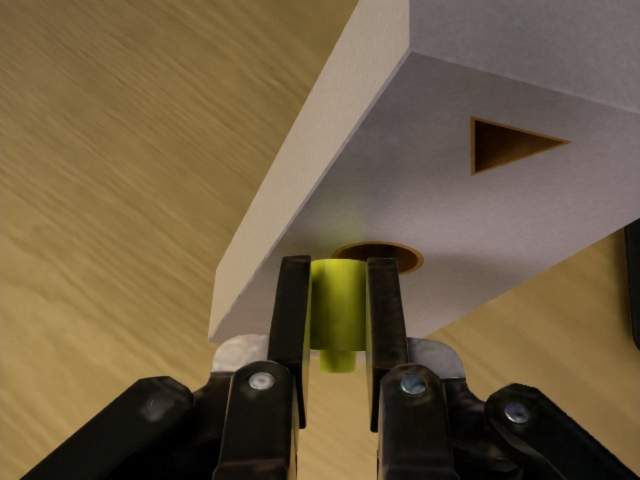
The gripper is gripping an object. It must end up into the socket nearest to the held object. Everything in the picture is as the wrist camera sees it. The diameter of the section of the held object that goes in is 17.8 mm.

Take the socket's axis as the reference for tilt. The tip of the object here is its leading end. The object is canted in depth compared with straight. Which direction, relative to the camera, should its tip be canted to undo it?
Away from the camera
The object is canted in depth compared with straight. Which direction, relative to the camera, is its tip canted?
Toward the camera
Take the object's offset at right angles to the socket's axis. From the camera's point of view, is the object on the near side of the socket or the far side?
The near side.
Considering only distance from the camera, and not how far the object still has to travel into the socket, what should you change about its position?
Move it farther from the camera
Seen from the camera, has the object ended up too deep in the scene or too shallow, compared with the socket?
Too shallow
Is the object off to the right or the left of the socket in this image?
The left
